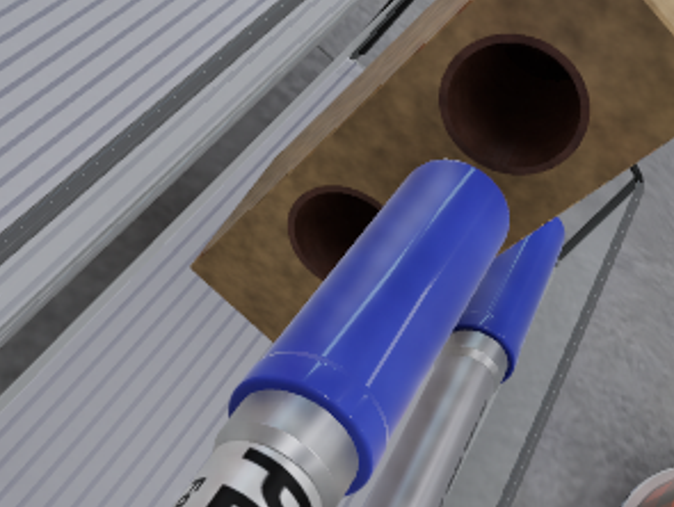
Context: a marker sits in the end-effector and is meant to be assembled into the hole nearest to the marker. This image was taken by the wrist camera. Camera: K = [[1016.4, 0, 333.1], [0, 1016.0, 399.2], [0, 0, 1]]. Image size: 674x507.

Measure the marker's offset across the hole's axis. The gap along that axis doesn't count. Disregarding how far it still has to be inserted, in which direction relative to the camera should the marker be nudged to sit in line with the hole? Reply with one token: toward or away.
toward
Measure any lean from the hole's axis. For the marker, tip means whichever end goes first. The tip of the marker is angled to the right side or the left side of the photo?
It is angled to the right side.
